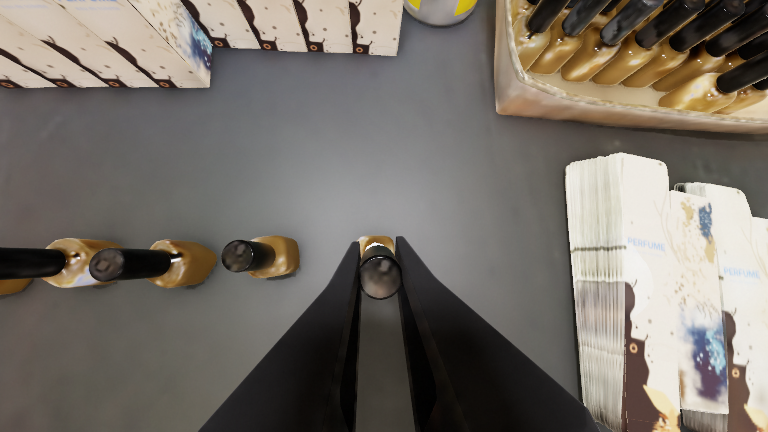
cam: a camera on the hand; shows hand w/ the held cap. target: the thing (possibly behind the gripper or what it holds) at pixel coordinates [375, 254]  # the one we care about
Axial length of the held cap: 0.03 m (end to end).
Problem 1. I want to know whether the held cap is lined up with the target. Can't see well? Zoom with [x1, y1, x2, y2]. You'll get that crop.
[340, 200, 440, 300]
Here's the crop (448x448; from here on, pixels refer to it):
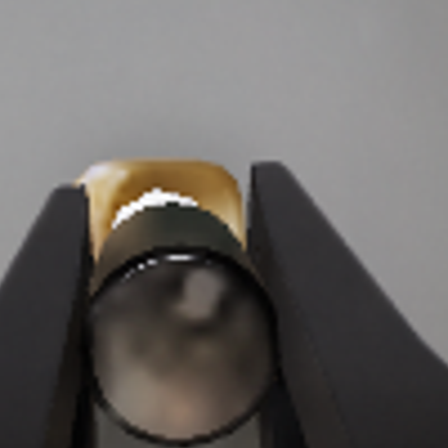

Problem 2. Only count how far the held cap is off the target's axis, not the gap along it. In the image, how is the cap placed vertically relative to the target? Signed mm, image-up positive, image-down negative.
-4 mm

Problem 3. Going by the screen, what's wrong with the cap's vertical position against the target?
It's low

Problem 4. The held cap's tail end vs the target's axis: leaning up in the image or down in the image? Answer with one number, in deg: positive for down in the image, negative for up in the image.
10

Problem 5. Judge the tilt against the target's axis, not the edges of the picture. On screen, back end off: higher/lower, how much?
Lower, 10°

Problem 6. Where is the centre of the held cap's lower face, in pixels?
(171, 277)

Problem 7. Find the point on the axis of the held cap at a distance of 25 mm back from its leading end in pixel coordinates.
(179, 335)

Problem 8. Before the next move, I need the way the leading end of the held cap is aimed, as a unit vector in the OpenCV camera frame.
[-0.05, -0.01, 1.00]

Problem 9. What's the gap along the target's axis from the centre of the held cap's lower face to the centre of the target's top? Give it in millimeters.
Unclear when looking along the axis: probably 3 to 17 mm. A look from the side would settle it.

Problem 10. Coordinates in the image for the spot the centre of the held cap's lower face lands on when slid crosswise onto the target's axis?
(163, 241)

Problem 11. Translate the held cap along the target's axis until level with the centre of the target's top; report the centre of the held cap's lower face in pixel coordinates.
(168, 275)

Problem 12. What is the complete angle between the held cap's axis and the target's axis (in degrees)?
10°

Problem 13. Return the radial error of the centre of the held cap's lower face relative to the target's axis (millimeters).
4 mm
